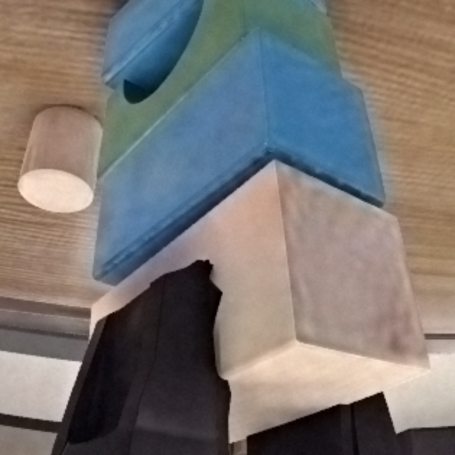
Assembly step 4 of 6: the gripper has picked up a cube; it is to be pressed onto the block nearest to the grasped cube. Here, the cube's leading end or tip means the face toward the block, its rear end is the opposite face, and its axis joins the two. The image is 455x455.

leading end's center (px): (229, 266)
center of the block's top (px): (223, 250)
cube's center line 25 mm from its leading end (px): (235, 390)
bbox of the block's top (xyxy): [88, 143, 391, 313]
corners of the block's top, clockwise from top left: (88, 280), (269, 143), (391, 207), (194, 313)
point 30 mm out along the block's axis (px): (221, 396)
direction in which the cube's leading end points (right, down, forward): [-0.01, -0.78, 0.62]
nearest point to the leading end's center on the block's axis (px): (222, 270)
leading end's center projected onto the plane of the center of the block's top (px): (229, 246)
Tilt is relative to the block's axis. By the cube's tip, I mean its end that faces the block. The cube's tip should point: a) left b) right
b
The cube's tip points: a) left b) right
a
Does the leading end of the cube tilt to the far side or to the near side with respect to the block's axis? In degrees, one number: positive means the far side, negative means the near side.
3
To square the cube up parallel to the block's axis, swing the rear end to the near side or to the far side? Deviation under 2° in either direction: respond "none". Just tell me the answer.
far side
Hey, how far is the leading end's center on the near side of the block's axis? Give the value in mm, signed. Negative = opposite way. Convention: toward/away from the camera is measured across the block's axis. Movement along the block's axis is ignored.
2
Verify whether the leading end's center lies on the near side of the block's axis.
yes
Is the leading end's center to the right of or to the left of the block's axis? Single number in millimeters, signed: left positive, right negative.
-1
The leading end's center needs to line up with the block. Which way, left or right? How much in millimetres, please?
left, 1 mm
